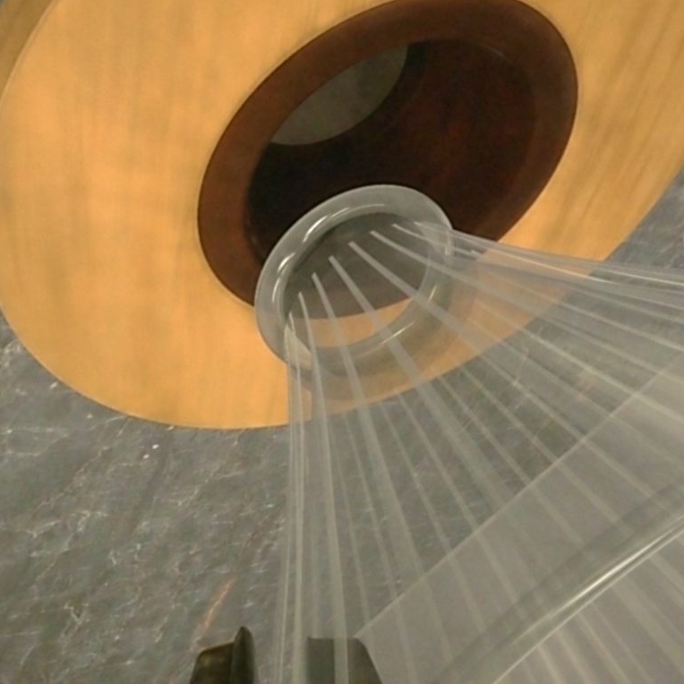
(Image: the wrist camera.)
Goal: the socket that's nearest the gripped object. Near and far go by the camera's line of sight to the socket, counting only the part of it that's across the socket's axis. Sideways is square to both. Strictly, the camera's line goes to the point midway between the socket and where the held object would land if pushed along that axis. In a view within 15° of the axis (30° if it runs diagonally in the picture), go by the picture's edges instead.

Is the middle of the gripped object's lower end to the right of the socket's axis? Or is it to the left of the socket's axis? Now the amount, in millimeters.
13.6 mm left
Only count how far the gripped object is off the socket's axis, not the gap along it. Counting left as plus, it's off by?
13.6 mm
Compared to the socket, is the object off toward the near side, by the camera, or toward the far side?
Toward the far side, 8.9 mm.
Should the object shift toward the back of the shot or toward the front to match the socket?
Toward the front
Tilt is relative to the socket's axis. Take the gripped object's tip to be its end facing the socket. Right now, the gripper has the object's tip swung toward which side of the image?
Left
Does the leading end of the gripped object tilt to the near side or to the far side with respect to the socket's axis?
far side
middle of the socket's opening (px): (395, 176)
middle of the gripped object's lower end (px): (353, 277)
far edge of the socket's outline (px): (439, 255)
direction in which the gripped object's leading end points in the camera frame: [-0.39, -0.51, 0.77]
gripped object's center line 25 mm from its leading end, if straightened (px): (428, 405)
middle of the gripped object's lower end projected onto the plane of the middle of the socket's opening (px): (340, 254)
